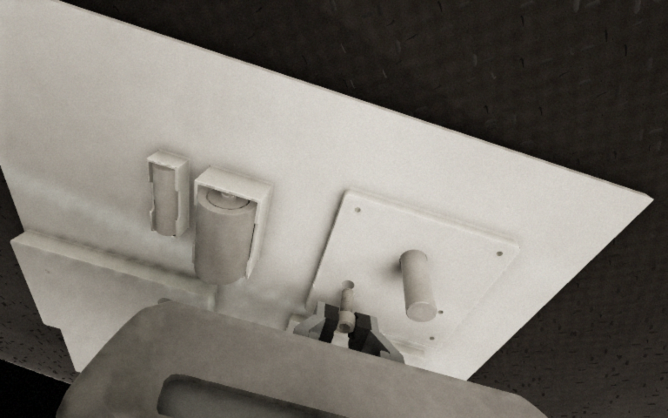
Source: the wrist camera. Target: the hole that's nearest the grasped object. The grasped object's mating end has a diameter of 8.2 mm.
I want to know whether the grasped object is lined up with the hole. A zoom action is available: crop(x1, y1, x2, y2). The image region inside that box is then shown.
crop(300, 250, 400, 350)
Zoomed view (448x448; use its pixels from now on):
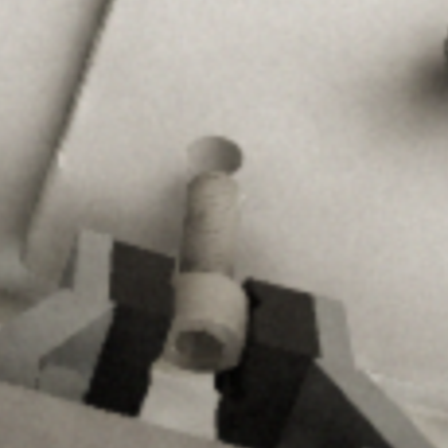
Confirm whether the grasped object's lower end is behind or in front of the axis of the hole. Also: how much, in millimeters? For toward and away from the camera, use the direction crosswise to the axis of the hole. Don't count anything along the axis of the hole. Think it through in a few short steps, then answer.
Leading end at (214, 188), hole at (214, 157)
Gap along the axis ≈ 2.9 mm
Pushed straight in, it lands at (215, 175)
Its miss has a component of 17.6 px away from the viewer
Scale that way ≈ 4.48 px/mm
Offset = 17.6 / 4.48 = 3.9 mm
Answer: 3.9 mm behind
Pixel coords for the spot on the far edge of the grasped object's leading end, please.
(212, 206)
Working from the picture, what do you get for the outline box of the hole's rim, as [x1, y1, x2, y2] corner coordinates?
[186, 136, 242, 177]
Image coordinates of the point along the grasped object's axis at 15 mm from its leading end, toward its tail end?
(206, 268)
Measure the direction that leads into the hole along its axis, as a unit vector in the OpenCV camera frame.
[0.12, -0.53, 0.84]
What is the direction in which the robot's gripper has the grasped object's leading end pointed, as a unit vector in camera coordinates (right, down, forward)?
[0.11, -0.55, 0.83]
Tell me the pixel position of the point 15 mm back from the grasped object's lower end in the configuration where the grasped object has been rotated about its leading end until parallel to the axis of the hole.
(206, 266)
